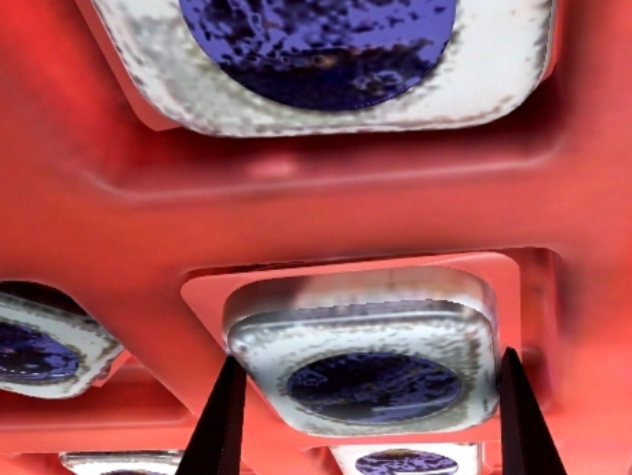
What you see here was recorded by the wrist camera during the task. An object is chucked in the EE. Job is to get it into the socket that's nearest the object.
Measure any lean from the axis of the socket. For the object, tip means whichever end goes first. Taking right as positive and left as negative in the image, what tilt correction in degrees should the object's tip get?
1.9°
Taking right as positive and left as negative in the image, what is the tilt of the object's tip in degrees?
-1.9°
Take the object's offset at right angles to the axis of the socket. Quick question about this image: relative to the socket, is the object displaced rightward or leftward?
It's displaced leftward.
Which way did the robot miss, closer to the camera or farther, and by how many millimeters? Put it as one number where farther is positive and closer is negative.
-11 mm
